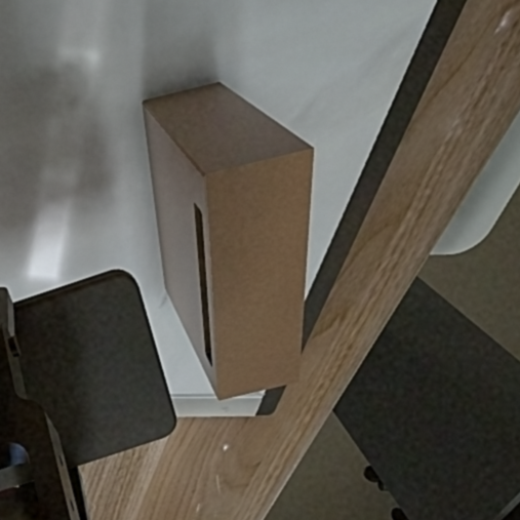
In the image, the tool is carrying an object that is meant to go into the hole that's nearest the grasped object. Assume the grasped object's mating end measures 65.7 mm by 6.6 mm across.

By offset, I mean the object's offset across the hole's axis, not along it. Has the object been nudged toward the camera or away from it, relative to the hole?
Toward it

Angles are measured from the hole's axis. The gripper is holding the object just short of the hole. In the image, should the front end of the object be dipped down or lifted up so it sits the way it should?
down

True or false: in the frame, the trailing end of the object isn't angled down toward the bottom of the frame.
False

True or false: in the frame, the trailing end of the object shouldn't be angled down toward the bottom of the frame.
True

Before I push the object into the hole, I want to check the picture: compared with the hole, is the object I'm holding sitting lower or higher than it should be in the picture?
lower

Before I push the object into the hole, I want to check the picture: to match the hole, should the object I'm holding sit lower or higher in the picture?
higher

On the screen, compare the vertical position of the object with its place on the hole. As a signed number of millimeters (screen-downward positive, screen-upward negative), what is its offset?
+16 mm
